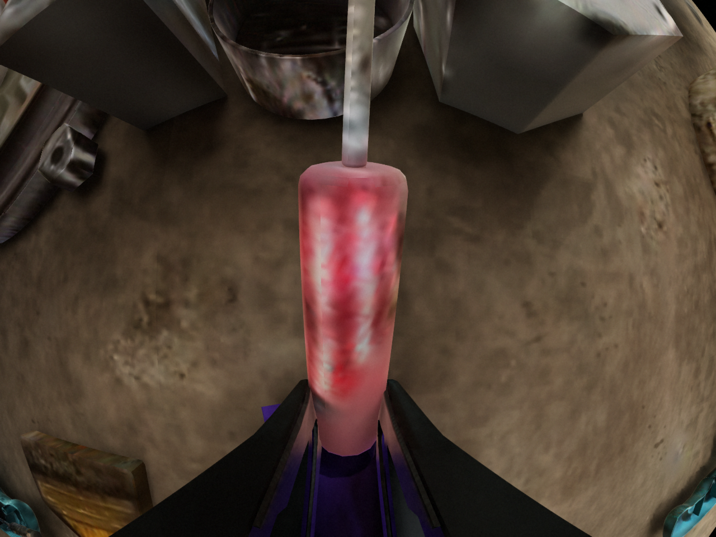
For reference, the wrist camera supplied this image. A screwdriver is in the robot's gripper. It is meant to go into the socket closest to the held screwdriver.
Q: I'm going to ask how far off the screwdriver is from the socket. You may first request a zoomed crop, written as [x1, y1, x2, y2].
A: [220, 200, 550, 530]
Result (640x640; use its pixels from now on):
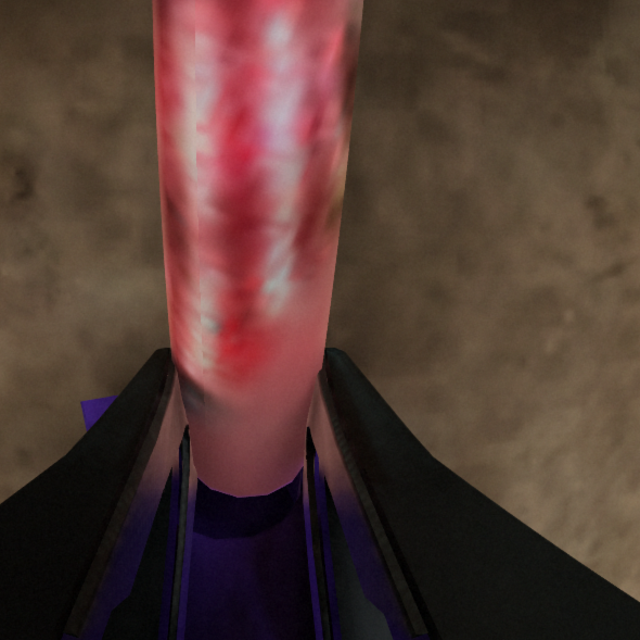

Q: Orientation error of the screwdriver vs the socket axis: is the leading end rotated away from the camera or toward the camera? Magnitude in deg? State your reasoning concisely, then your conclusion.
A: Leading end at (245, 451)
50 mm back along its center line: (251, 214)
If it were straight, that would be at (258, 211)
The difference has a component of 3.0 px toward the camera
At about 4.49 px/mm, that's 3.0 / 4.49 = 0.7 mm
Its tail end leans asin(0.7 / 50) = 1° that way, so its leading end points away from the camera
So: Away, 1°

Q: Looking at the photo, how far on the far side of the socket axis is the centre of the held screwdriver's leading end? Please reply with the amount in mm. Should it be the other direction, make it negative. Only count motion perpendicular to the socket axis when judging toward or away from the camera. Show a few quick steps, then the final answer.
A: Leading end at (245, 451), socket at (226, 475)
Gap along the axis ≈ 4.1 mm
Pushed straight in, it lands at (244, 464)
Its miss has a component of 10.9 px away from the camera
Scale that way ≈ 4.57 px/mm
Offset = 10.9 / 4.57 = 2.4 mm
So: 2.4

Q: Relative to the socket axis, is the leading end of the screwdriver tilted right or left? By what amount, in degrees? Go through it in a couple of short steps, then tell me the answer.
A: Leading end at (245, 451)
50 mm back along its center line: (251, 214)
If it were straight, that would be at (258, 211)
The difference has a component of 7.0 px left
At about 8.15 px/mm, that's 7.0 / 8.15 = 0.9 mm
Its tail end leans asin(0.9 / 50) = 1° that way, so its leading end points right
So: Right, 1°

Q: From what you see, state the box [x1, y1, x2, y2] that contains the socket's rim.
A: [150, 419, 301, 538]

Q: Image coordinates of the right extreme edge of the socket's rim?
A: (302, 477)

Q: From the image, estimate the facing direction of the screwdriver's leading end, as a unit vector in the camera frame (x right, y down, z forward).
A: [-0.04, 0.89, 0.46]

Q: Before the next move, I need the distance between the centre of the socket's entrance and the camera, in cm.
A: 11.7 cm
